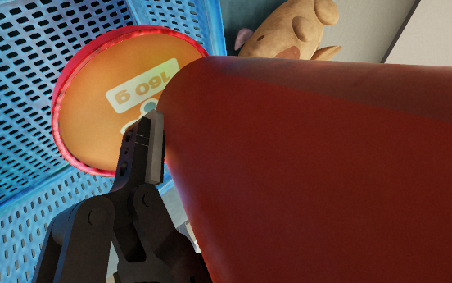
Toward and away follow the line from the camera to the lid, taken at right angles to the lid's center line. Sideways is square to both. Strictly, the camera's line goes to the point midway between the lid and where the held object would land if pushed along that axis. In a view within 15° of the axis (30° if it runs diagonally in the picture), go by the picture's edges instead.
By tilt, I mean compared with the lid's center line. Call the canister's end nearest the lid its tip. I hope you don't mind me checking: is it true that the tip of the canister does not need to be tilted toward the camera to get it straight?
No
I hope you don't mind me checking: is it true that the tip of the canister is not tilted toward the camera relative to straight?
Yes
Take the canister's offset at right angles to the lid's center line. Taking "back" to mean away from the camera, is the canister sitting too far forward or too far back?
too far back
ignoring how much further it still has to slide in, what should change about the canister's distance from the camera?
make it closer
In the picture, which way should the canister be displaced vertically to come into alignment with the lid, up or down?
Down
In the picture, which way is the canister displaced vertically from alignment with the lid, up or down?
Up
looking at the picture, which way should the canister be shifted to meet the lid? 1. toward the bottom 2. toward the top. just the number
1
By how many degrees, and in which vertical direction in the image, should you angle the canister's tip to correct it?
1.6° up
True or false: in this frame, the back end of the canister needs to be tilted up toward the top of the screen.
False
